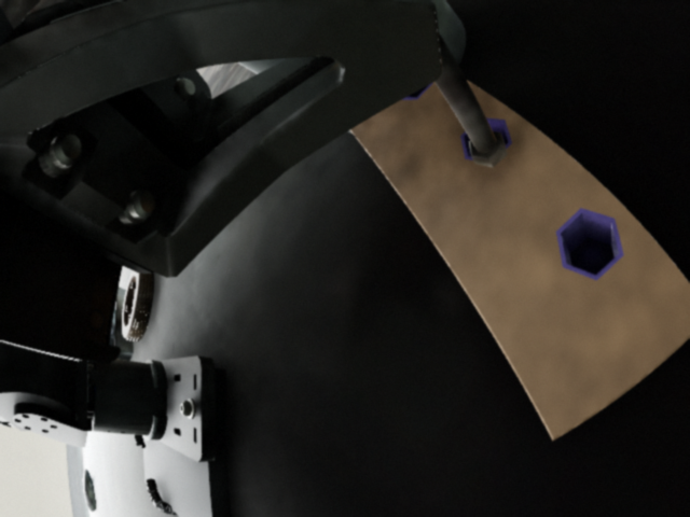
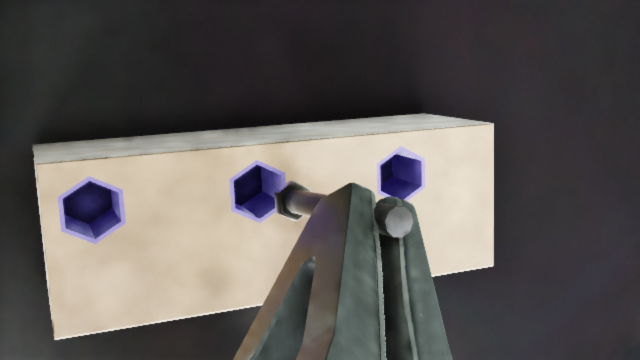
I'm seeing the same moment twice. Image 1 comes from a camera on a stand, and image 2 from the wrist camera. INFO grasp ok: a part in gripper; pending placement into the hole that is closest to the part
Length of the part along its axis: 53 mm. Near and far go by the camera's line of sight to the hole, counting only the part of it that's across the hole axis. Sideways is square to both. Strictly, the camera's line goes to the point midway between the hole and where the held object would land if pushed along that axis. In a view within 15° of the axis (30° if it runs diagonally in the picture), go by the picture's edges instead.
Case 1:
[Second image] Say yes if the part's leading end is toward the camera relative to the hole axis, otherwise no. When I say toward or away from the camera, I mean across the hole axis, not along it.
No

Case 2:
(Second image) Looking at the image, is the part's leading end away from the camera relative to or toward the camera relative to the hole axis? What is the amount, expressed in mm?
Away, 6.8 mm

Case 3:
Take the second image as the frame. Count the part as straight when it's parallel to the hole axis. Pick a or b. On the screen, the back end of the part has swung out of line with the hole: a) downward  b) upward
b

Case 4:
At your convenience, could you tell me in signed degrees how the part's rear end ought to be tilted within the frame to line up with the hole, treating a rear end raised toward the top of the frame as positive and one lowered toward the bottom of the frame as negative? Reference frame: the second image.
-6°

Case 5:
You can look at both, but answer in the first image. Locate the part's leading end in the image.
[490, 152]

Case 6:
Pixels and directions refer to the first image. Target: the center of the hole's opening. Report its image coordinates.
[485, 139]

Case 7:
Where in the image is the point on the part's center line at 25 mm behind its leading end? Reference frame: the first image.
[451, 81]

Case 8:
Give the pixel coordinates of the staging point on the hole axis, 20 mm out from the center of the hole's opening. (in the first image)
[448, 92]

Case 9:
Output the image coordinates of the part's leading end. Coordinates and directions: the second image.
[290, 200]

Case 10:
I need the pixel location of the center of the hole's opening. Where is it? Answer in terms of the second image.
[258, 191]

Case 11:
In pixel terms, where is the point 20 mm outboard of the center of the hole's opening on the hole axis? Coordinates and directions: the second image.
[286, 207]

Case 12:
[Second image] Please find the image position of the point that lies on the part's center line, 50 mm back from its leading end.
[391, 220]

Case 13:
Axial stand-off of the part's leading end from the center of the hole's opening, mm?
3.2 mm

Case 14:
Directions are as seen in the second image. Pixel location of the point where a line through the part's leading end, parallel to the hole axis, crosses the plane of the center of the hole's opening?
[285, 197]

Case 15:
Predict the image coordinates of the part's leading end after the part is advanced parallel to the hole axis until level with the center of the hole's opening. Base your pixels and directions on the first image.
[495, 159]

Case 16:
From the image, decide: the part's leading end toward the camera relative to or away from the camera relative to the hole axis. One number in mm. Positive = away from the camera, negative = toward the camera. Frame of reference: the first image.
-6.9
